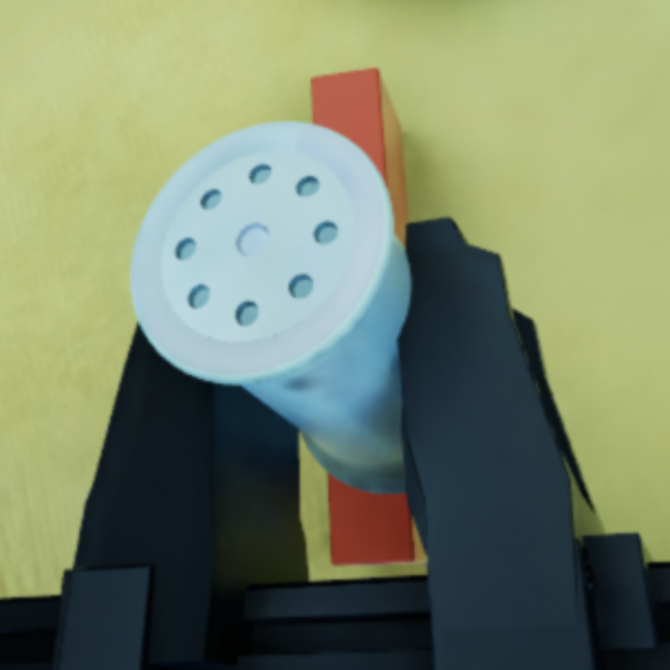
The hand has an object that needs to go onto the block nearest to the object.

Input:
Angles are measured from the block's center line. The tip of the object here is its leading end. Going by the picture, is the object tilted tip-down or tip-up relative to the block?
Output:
tip-down
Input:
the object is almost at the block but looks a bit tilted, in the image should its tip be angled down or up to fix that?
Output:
its tip should be angled up.
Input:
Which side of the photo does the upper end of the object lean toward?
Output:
The left.
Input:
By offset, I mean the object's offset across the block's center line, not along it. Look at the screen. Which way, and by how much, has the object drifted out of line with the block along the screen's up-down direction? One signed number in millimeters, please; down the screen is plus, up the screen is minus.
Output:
+20.3 mm
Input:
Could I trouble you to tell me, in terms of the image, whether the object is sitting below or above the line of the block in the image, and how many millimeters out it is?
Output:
Below, 20.3 mm
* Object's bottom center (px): (394, 387)
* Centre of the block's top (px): (356, 292)
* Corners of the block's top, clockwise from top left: (309, 75), (379, 65), (415, 563), (329, 567)
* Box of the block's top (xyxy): [309, 65, 415, 567]
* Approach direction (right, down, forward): [0.23, 0.38, 0.90]
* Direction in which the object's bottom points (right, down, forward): [0.35, 0.50, 0.79]
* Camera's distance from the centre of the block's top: 17.5 cm
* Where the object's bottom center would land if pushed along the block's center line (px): (418, 410)
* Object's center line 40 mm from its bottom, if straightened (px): (333, 326)
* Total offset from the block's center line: 22.6 mm
